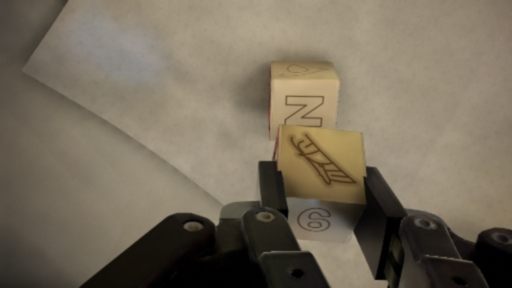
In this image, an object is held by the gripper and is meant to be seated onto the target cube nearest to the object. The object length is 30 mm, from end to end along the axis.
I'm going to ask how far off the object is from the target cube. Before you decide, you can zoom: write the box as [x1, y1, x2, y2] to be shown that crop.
[200, 38, 450, 288]
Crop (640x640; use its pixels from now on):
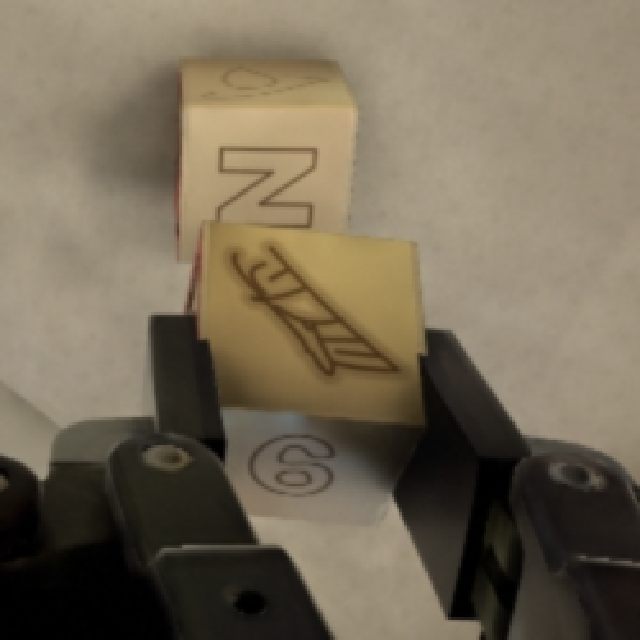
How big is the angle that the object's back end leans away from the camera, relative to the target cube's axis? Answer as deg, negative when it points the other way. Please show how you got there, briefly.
If it were straight, the object would be seen about 27° from end-on
It's seen about 54° from end-on
Its back end leans 54 - 27 = 27° farther from the camera, so its leading end points closer to the camera
So: 27
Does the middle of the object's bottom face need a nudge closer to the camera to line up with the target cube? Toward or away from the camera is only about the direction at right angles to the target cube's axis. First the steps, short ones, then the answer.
Leading end at [290, 290], target cube at [266, 188]
Gap along the axis ≈ 35.2 mm
Pushed straight on, it lands at [269, 200]
Its miss has a component of 12.8 px farther from the camera
Scale that way ≈ 5.37 px/mm
Offset = 12.8 / 5.37 = 2.4 mm
So: Yes
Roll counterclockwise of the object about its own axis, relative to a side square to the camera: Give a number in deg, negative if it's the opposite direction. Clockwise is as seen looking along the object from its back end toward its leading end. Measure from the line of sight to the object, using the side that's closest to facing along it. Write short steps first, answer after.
Across its leading end, its midline runs from [190, 280] to [389, 300]
Square to the camera, that would run from [189, 292] to [392, 289]
So it's rolled about 11° clockwise
So: -11
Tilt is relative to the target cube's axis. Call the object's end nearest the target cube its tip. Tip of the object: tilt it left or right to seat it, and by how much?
Left by 10°
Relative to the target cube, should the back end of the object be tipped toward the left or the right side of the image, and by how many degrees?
Toward the right side, 10 degrees
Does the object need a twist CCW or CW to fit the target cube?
It needs a 5° twist CCW.
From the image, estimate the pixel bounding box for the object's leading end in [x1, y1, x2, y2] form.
[178, 217, 416, 355]
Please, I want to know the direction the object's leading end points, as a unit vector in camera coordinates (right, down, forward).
[0.06, -0.80, 0.60]
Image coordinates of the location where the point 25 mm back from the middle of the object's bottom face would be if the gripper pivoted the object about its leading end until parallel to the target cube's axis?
[309, 376]
